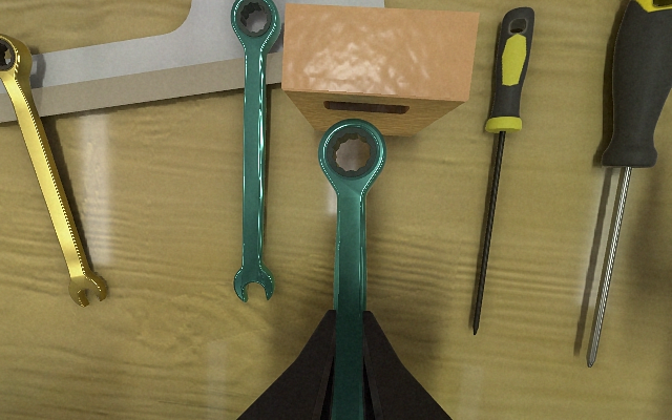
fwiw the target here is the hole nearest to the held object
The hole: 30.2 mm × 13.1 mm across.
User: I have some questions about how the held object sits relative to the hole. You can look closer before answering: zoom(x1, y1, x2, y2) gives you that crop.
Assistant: zoom(230, 80, 530, 380)
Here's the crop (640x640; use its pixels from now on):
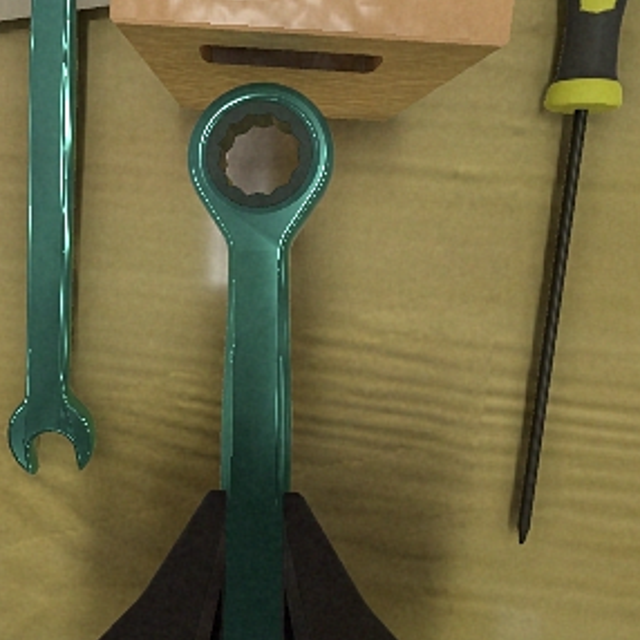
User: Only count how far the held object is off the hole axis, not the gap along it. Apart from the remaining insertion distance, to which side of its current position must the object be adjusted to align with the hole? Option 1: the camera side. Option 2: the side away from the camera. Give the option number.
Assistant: 1
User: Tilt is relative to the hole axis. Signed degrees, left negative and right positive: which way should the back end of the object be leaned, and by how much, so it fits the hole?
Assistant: -3.6°
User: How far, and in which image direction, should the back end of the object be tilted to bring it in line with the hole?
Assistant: 3.6° to the left
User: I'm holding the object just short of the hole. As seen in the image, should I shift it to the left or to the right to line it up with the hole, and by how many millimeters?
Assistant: To the right, 4 mm
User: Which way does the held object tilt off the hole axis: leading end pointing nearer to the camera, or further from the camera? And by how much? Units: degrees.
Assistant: further, 8.2 degrees
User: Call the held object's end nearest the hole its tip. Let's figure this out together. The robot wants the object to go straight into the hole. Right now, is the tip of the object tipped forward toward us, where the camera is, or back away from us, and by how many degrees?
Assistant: Back away from us, 8.2 degrees.
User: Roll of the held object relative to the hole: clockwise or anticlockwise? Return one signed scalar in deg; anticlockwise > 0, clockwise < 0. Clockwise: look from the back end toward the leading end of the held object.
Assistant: 6.8
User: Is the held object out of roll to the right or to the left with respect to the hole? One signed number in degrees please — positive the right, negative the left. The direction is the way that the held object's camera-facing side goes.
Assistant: -6.8
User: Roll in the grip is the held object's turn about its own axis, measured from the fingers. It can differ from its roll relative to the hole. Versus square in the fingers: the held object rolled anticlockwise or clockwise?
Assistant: anticlockwise
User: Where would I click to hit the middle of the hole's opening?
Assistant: [289, 59]
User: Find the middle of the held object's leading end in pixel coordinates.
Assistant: [262, 86]
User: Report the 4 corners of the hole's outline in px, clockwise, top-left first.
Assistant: [196, 44], [387, 56], [372, 73], [203, 62]
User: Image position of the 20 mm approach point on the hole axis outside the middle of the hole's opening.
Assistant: [279, 179]
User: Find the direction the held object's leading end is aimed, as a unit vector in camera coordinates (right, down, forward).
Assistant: [0.02, -1.00, 0.02]
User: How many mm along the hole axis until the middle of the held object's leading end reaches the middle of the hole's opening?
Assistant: 4 mm
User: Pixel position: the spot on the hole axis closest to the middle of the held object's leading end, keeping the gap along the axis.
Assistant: [287, 84]
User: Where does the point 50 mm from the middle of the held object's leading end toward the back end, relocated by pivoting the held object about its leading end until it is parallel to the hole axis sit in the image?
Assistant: [240, 363]
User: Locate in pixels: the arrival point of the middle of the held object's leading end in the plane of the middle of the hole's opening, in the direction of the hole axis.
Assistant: [264, 62]
